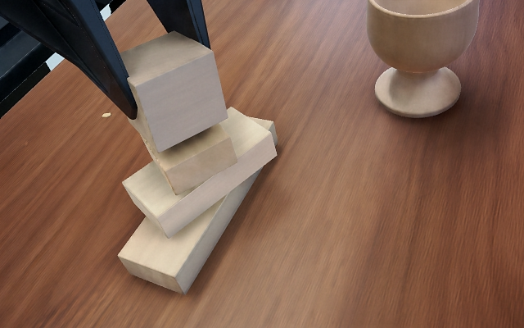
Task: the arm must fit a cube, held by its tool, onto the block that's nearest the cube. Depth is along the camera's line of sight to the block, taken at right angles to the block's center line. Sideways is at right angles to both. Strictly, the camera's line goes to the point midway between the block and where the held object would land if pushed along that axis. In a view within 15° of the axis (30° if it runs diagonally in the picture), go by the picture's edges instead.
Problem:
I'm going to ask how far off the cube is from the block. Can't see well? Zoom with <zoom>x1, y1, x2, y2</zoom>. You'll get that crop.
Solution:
<zoom>100, 30, 280, 210</zoom>
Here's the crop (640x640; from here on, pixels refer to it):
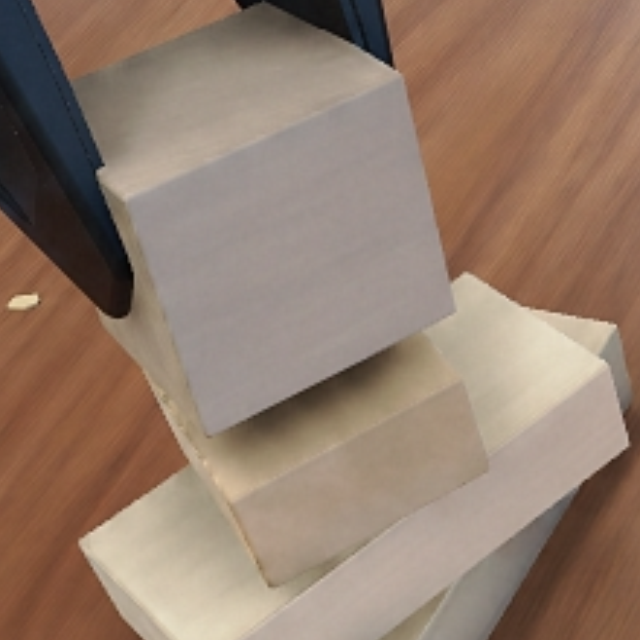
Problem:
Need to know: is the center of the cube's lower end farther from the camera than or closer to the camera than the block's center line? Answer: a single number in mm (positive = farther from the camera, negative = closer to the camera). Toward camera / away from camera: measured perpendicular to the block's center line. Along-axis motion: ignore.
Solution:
-0.4
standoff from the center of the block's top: 6.9 mm
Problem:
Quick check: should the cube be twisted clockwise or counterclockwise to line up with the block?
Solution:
clockwise
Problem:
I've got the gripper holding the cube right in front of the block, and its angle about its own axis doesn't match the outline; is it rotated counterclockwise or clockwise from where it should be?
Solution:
It's rotated 5° counterclockwise from where it should be.
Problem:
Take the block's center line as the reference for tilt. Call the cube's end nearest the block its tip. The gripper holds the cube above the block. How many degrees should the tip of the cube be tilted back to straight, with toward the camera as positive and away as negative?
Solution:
-6°
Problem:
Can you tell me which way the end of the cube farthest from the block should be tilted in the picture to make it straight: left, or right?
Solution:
Left
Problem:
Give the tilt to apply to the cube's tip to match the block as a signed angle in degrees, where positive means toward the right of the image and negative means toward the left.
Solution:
+4°
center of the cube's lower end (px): (277, 321)
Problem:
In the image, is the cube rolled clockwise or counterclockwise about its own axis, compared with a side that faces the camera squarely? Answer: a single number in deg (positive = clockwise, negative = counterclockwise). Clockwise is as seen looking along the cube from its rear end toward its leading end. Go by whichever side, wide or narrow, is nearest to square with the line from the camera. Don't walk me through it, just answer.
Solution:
-17
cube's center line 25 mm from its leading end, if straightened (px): (200, 133)
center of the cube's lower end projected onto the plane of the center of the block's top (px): (296, 368)
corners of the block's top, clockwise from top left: (134, 357), (354, 246), (465, 375), (226, 503)
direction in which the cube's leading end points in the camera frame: [0.16, 0.77, 0.62]
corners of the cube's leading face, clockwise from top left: (102, 329), (336, 219), (460, 314), (208, 441)
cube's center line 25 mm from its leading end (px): (212, 115)
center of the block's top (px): (294, 366)
